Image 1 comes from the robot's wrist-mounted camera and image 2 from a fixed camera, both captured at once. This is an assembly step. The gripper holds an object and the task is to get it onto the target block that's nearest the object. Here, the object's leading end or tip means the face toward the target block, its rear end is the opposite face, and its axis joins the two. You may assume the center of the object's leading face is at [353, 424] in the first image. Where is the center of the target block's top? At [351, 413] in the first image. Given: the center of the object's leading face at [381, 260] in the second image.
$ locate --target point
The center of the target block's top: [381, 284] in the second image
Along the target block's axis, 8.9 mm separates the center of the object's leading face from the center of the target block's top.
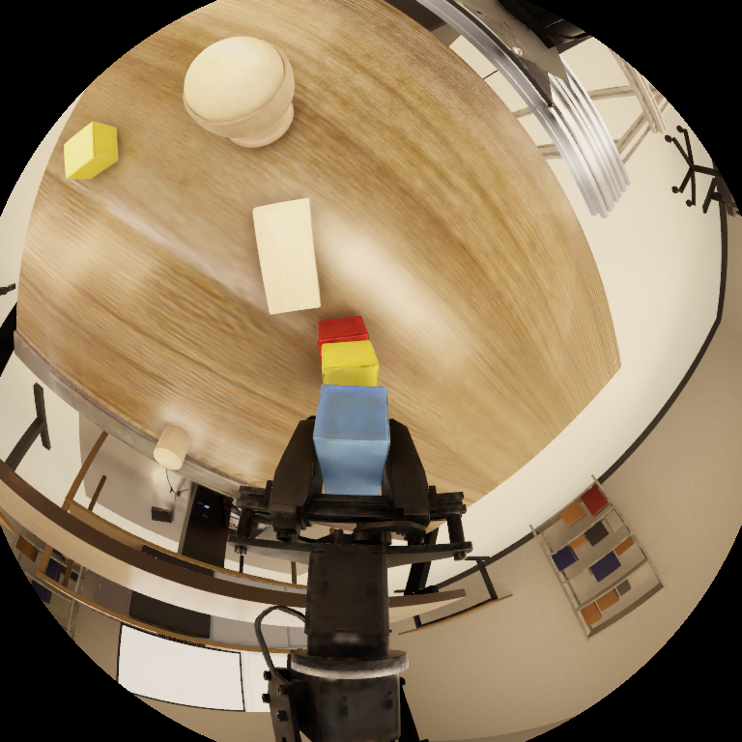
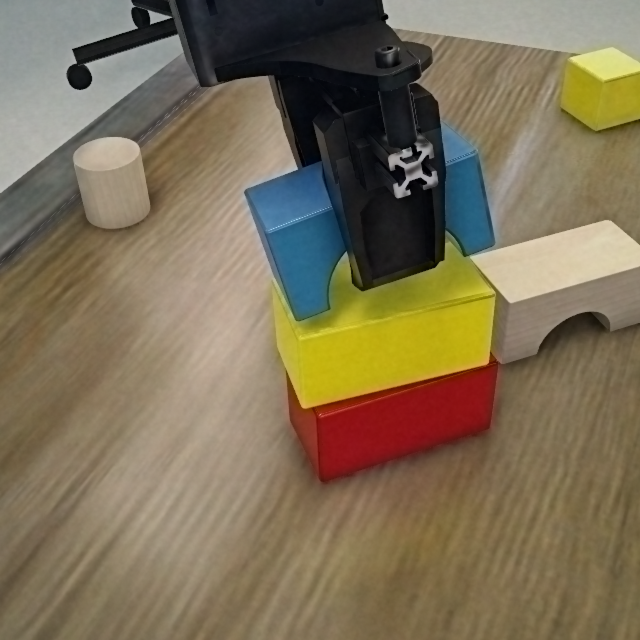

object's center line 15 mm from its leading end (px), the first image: [352, 448]
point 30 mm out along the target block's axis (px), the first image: [359, 453]
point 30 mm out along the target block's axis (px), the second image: [383, 198]
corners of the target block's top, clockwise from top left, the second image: [269, 276], [456, 237], [498, 292], [297, 338]
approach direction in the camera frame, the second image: [0.03, 0.76, 0.64]
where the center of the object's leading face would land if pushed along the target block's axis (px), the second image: [381, 284]
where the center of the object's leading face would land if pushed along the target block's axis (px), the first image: [351, 413]
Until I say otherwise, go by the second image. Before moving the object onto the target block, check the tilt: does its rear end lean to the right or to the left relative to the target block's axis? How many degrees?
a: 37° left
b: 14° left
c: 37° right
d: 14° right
b
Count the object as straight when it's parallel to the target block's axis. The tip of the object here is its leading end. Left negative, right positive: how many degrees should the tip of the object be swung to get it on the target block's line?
-14°
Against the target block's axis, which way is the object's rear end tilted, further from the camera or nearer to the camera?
further
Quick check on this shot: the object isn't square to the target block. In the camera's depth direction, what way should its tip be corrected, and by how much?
Away from the camera, 5°
